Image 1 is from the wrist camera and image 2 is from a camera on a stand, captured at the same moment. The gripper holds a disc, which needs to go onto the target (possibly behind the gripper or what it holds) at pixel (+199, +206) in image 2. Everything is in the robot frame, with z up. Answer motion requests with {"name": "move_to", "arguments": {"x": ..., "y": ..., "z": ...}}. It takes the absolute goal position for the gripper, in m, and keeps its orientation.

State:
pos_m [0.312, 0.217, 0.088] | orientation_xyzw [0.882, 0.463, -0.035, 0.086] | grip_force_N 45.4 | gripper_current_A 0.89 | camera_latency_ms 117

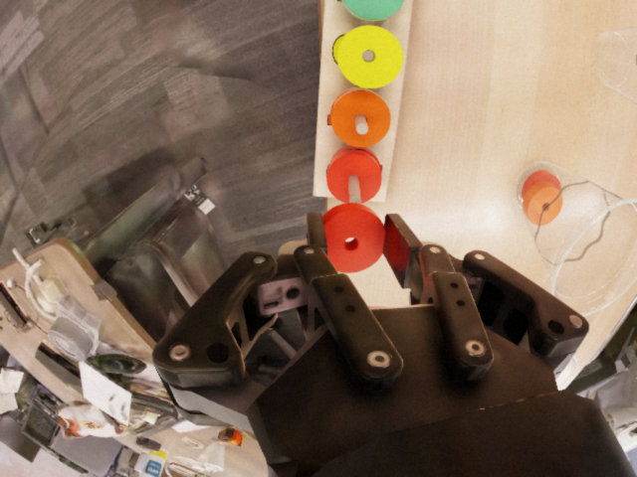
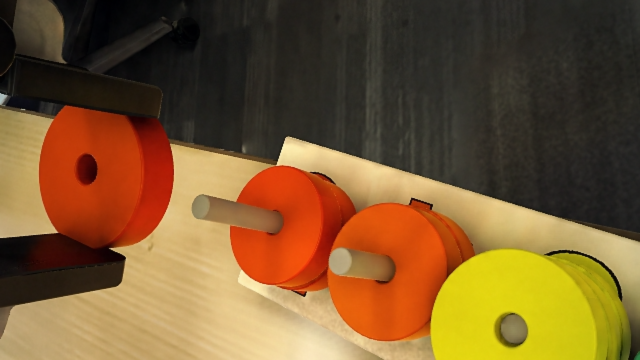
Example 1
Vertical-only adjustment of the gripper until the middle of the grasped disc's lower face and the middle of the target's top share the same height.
{"name": "move_to", "arguments": {"x": 0.312, "y": 0.217, "z": 0.068}}
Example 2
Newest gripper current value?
0.89 A
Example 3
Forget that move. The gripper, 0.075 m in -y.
{"name": "move_to", "arguments": {"x": 0.312, "y": 0.142, "z": 0.088}}
